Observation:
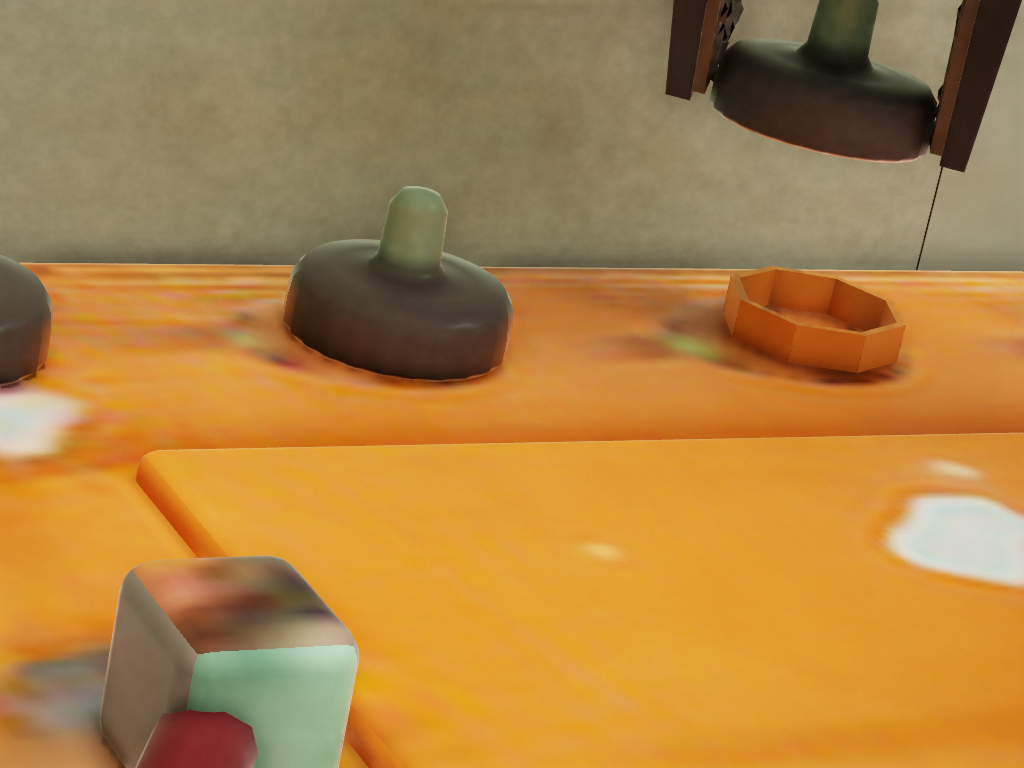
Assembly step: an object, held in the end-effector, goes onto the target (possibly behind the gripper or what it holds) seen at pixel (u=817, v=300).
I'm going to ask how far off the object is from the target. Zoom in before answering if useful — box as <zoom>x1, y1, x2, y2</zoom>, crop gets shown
<zoom>430, 0, 1010, 580</zoom>
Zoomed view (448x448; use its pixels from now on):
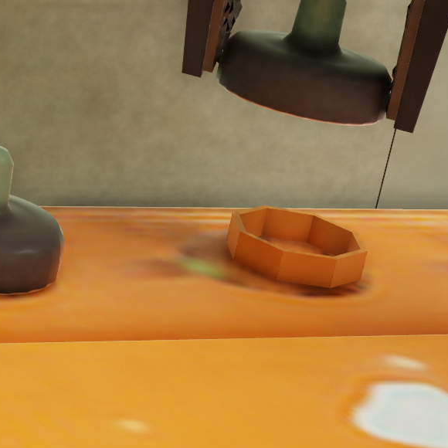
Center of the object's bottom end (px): (299, 100)
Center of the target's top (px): (299, 231)
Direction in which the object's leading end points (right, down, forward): [-0.21, 0.93, 0.30]
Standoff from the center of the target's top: 32.4 mm
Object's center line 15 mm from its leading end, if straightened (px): (315, 31)
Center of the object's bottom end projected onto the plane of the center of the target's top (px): (265, 244)
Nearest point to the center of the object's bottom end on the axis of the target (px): (333, 90)

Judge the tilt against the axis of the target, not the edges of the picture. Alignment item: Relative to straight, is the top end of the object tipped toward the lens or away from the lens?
The top end is tipped 4° away from the lens.

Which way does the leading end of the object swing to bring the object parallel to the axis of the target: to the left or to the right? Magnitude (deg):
1 degree right

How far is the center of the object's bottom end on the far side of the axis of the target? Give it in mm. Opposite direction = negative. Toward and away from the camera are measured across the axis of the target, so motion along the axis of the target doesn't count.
-13.6

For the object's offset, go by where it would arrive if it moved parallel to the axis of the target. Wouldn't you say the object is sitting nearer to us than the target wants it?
Yes
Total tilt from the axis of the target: 4 degrees
